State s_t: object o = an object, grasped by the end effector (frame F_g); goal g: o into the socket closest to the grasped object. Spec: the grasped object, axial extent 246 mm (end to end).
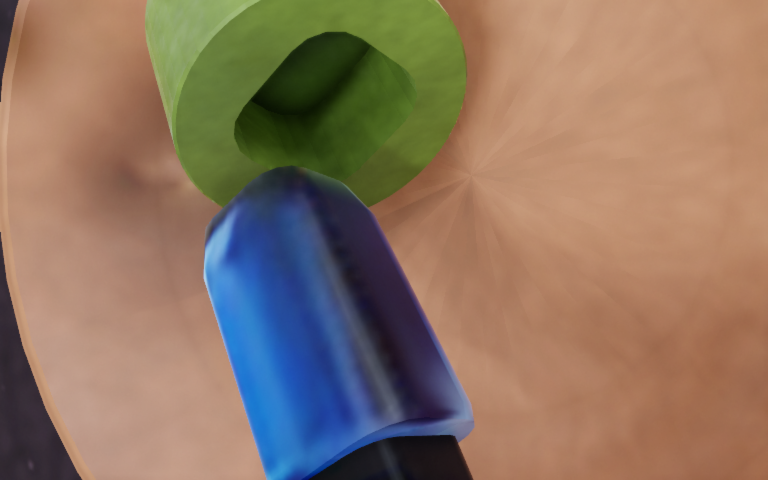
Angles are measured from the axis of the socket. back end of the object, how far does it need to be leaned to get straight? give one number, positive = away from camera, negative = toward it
-11°
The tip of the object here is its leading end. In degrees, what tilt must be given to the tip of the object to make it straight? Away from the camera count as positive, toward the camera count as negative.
+11°
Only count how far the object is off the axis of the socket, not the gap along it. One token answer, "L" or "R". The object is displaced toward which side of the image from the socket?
L
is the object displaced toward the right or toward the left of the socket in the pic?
toward the left
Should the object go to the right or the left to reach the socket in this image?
The right
